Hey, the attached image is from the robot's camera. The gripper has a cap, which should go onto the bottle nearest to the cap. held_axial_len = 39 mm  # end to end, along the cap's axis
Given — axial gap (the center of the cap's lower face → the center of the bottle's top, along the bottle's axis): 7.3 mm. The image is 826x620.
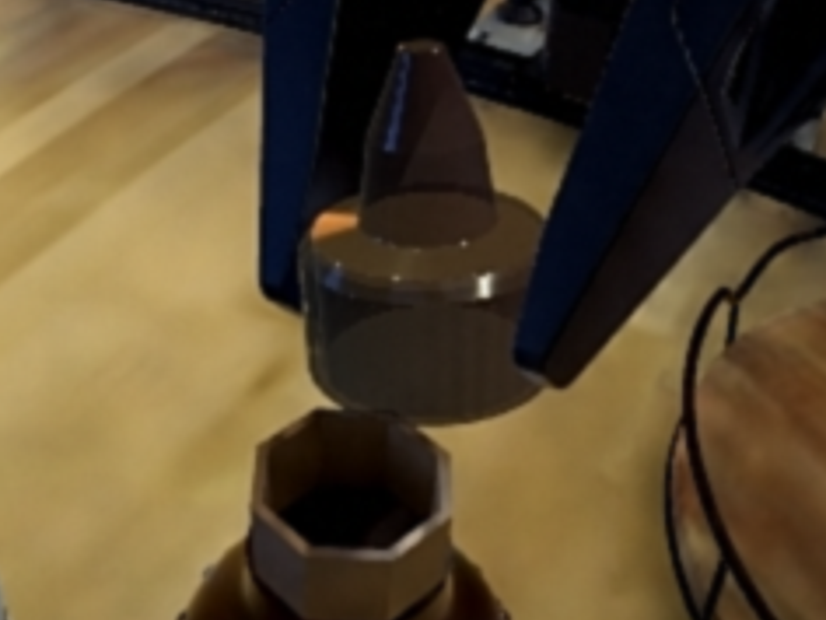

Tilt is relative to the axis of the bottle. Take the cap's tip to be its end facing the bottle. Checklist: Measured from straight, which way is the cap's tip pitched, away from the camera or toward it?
The tip is pitched 11° toward the camera.

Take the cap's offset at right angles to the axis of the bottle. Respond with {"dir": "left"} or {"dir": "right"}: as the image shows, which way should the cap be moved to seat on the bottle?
{"dir": "left"}

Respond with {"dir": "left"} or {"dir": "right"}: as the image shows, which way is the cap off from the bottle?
{"dir": "right"}

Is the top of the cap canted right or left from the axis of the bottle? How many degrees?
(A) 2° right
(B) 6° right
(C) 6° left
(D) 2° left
C

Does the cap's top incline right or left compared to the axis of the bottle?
Left

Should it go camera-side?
Yes.

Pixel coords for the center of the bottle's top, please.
(352, 479)

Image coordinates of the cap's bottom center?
(432, 357)

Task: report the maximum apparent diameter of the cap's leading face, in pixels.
251

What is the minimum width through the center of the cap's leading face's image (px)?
131

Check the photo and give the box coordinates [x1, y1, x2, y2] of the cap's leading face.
[307, 297, 557, 429]

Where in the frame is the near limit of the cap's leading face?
(428, 429)

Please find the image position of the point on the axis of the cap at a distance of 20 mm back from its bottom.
(427, 205)

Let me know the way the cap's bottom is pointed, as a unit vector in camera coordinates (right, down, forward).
[0.07, 0.79, 0.61]

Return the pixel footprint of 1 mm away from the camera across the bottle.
6.4

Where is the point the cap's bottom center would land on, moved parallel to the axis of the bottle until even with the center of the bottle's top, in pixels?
(428, 400)

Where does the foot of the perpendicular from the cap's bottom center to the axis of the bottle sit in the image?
(353, 436)

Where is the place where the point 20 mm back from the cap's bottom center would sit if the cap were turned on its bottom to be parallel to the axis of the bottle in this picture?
(446, 222)
